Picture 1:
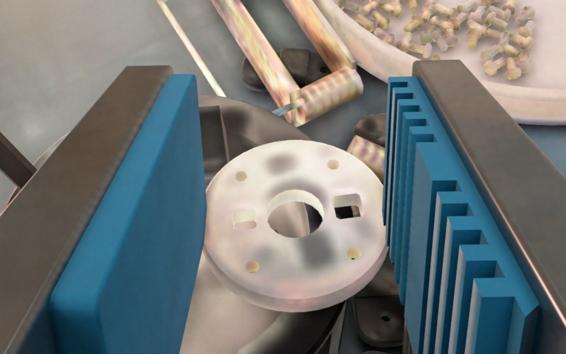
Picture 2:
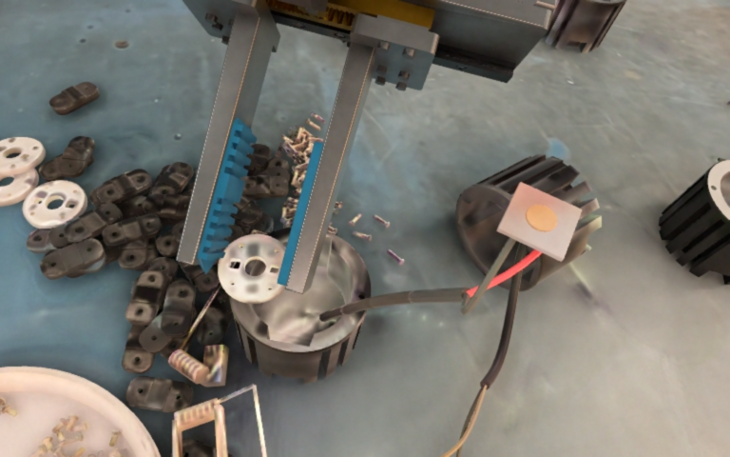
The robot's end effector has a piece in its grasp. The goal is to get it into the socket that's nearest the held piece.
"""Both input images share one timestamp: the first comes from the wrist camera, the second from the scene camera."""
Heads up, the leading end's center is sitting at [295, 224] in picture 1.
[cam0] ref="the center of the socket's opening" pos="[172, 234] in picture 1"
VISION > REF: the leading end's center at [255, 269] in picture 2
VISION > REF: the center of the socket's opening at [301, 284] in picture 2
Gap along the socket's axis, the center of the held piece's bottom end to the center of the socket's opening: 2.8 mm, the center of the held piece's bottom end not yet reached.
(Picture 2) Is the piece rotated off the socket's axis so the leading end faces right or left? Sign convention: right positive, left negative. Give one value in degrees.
+1

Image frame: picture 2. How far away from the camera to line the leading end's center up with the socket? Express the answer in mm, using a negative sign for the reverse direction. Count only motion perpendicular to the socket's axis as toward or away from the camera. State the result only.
-5.9

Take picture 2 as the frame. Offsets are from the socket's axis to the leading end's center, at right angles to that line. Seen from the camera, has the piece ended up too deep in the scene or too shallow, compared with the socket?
Too deep

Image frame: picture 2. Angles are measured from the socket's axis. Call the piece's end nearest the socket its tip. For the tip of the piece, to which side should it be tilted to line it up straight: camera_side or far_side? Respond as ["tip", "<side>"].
["tip", "camera_side"]

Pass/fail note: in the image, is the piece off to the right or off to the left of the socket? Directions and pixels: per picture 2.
Off to the left

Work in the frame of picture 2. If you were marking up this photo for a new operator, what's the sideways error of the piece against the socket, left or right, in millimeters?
Left, 15.9 mm
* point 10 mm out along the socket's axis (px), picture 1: [160, 198]
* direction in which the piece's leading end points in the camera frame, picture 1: [0.03, 0.60, 0.80]
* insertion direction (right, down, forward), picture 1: [0.02, 0.53, 0.85]
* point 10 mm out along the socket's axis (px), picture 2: [302, 271]
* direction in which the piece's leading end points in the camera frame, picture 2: [-0.12, 0.46, 0.88]
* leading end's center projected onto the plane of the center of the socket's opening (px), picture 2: [256, 272]
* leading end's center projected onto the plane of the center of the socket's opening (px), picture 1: [295, 233]

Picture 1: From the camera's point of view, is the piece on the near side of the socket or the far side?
The near side.

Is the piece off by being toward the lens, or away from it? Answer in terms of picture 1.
Toward the lens, 3.2 mm.

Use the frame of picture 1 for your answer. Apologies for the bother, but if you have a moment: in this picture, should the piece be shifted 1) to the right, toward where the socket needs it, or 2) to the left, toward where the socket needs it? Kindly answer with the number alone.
2
